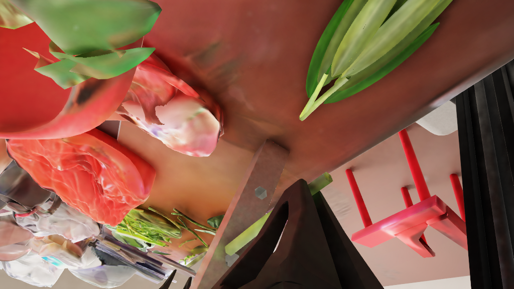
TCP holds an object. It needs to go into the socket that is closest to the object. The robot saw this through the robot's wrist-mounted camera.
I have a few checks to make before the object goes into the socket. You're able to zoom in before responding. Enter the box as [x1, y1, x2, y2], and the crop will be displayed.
[190, 189, 290, 289]
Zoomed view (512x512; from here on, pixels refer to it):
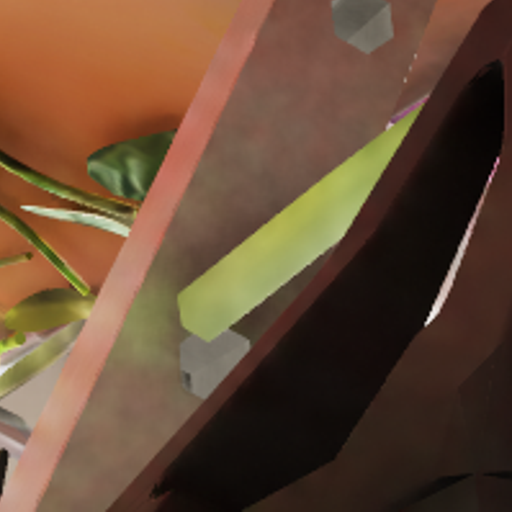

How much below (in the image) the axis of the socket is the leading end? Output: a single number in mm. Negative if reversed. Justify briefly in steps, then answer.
Leading end at (202,311), socket at (216,363)
Gap along the axis ≈ 6.6 mm
Pushed straight in, it lands at (186,322)
Its miss has a component of 39.0 px up in the image
Scale that way ≈ 8.07 px/mm
Offset = 39.0 / 8.07 = 4.8 mm
Answer: -4.8

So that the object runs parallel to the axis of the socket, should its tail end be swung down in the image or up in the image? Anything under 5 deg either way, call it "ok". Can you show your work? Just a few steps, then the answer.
Leading end at (202,311)
30 mm back along its center line: (339,210)
If it were straight, that would be at (285,255)
The difference has a component of 55.0 px up in the image
At about 8.86 px/mm, that's 55.0 / 8.86 = 6.2 mm
Its tail end leans asin(6.2 / 30) = 12° that way, so its leading end points down in the image
Answer: Down

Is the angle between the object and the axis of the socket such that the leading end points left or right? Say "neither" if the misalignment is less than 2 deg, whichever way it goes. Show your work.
Leading end at (202,311)
30 mm back along its center line: (339,210)
If it were straight, that would be at (285,255)
The difference has a component of 58.6 px right
At about 8.26 px/mm, that's 58.6 / 8.26 = 7.1 mm
Its tail end leans asin(7.1 / 30) = 14° that way, so its leading end points left
Answer: Left

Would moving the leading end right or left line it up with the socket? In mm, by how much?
4.2 mm right

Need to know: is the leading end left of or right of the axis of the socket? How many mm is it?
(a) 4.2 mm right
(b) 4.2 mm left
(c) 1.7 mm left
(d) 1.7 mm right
b
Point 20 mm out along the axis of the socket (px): (269,332)
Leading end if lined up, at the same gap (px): (232,354)
